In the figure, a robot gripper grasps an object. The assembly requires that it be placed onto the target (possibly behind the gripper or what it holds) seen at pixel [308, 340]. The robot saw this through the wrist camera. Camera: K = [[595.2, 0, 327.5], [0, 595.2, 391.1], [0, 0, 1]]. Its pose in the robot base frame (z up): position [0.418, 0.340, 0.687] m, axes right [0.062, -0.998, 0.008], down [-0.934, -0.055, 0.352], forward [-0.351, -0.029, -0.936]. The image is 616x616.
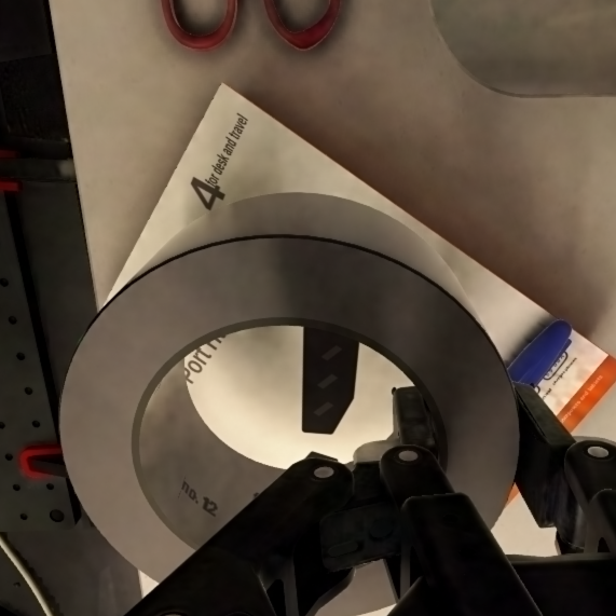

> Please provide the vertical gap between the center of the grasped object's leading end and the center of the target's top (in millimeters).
48.7 mm
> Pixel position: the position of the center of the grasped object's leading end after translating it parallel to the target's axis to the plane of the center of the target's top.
[304, 336]
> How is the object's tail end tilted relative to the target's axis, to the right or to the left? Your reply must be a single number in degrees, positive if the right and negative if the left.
-0.6
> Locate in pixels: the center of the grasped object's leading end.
[300, 375]
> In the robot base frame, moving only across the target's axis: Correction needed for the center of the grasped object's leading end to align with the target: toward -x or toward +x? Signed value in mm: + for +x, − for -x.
-1.5
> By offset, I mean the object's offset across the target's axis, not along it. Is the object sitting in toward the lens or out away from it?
in
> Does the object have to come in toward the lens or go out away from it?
out
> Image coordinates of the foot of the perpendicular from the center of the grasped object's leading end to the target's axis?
[305, 380]
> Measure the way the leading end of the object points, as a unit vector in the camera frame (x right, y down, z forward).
[0.02, -0.48, 0.88]
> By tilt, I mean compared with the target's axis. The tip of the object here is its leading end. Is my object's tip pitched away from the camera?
No.
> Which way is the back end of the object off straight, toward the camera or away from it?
Away from the camera, by 7.9°.
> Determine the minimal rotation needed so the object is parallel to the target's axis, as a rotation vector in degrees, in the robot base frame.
[1, 8, 0]
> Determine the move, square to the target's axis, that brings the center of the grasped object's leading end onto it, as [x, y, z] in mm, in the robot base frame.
[-1.5, -1.6, 0.0]
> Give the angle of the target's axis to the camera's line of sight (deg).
15.8 degrees
